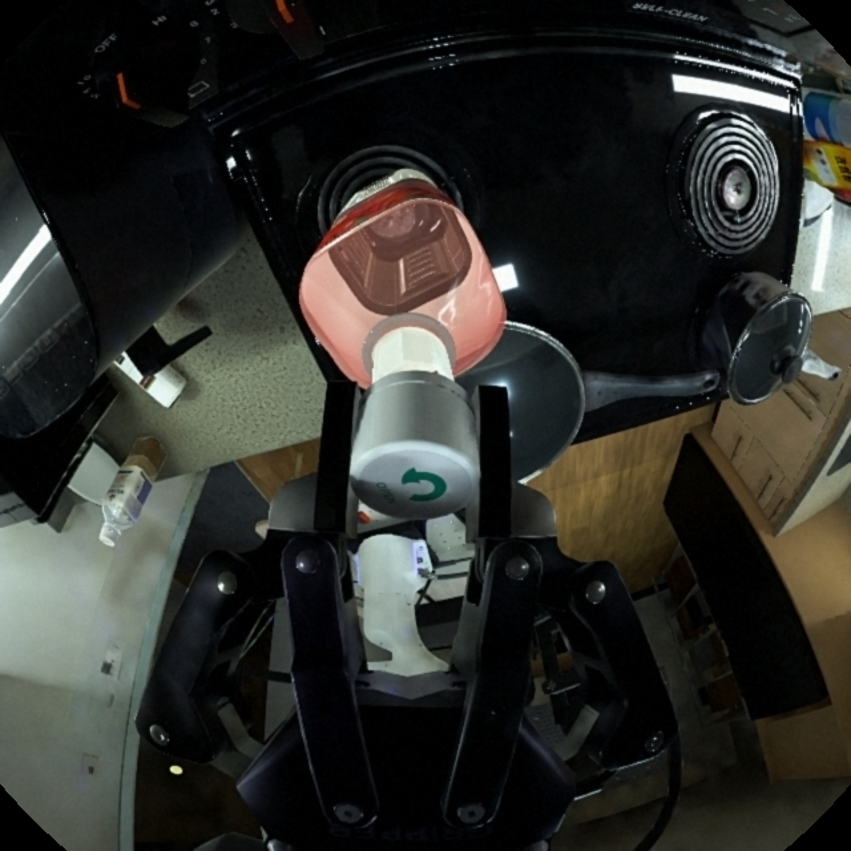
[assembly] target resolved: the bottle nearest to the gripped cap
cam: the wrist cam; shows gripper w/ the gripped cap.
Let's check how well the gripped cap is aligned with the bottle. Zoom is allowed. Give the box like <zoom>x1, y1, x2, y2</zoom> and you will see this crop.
<zoom>270, 260, 540, 530</zoom>
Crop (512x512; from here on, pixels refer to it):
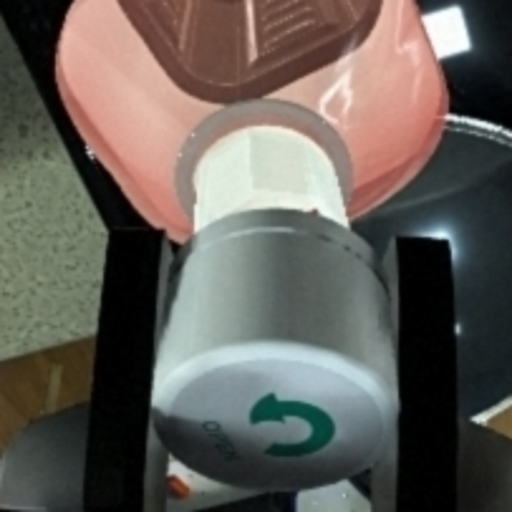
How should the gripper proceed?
Tilt the gripped cap's rear end 4° right and 4° to the near side, pivoting on its leading end. Shift the gripped cap 4.0 mm to the far side. Then push it straight on.
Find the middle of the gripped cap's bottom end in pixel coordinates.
(277, 297)
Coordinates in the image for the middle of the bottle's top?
(272, 257)
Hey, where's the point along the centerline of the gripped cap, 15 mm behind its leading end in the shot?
(276, 379)
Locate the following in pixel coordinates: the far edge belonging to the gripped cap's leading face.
(284, 370)
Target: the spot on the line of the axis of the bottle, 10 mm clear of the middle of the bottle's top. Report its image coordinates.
(275, 296)
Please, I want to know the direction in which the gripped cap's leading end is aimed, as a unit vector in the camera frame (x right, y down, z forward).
[0.00, -0.71, 0.71]
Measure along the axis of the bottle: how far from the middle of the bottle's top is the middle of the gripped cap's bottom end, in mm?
14.9 mm
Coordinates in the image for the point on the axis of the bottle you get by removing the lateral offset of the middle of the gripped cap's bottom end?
(277, 318)
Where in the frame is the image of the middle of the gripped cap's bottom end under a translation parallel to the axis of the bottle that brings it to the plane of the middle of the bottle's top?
(272, 236)
